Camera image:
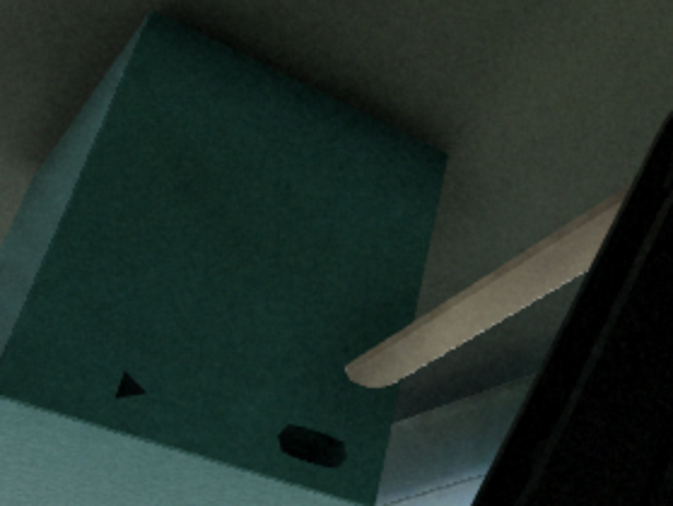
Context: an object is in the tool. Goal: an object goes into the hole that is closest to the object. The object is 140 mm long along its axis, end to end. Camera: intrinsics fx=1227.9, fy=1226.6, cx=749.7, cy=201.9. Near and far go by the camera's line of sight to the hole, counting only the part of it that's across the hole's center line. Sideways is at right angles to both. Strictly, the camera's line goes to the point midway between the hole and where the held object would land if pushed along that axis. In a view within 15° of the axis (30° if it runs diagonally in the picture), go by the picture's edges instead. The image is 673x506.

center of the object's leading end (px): (360, 380)
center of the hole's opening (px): (313, 446)
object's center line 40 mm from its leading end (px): (554, 261)
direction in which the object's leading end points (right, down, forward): [-0.66, 0.37, 0.65]
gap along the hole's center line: 9 mm
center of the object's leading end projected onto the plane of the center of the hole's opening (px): (324, 406)

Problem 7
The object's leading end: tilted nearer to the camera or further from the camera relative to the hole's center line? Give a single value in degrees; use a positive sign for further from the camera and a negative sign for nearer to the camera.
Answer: +3

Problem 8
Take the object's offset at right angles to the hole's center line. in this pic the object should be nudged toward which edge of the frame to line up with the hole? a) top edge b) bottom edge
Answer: b

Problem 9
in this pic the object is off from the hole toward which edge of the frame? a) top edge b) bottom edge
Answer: a

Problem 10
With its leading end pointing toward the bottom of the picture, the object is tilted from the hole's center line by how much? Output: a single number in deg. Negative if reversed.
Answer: -2

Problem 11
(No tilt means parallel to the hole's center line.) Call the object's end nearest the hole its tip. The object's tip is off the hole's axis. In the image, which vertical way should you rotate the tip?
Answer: Down

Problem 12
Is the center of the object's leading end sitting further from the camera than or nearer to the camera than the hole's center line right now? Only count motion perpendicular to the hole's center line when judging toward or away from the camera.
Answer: further

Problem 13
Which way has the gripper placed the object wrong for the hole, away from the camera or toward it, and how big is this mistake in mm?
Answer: Away from the camera, 4 mm.
